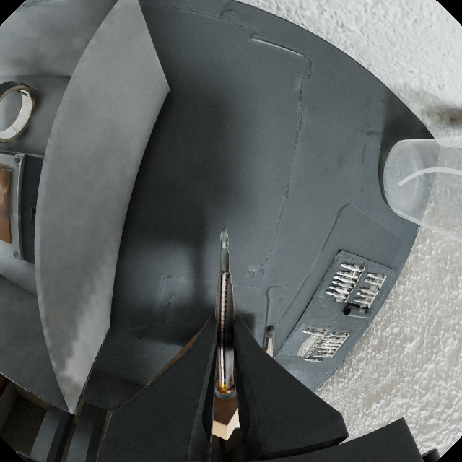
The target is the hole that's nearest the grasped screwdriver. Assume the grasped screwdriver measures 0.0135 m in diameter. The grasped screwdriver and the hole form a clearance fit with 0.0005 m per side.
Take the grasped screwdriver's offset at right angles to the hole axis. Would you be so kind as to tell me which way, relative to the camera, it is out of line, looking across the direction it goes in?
Away from the camera
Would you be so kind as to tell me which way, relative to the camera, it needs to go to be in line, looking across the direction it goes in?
Toward the camera
